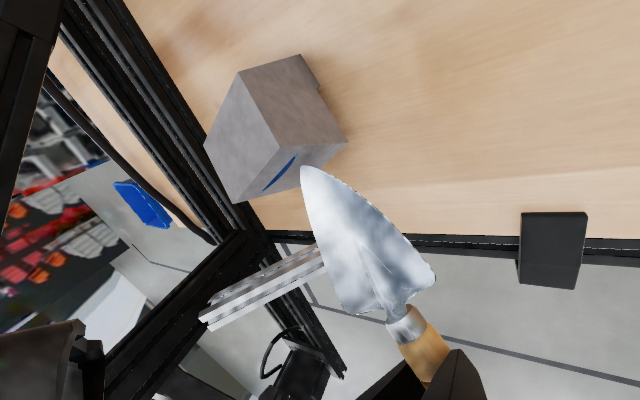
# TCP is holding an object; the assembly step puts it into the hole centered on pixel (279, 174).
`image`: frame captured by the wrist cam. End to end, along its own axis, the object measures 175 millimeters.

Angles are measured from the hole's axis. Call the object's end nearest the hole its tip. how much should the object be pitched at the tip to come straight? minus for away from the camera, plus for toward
+4°

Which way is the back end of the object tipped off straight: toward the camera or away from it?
The back end is tipped toward the camera.

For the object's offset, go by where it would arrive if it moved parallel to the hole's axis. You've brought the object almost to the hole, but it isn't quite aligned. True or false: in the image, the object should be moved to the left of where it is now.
True

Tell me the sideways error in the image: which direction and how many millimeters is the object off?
Right, 11.4 mm

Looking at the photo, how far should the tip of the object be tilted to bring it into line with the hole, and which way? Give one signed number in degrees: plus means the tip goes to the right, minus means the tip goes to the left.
5°

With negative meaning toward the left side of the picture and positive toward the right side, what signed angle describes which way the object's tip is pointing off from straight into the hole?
-5°

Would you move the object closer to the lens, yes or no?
No
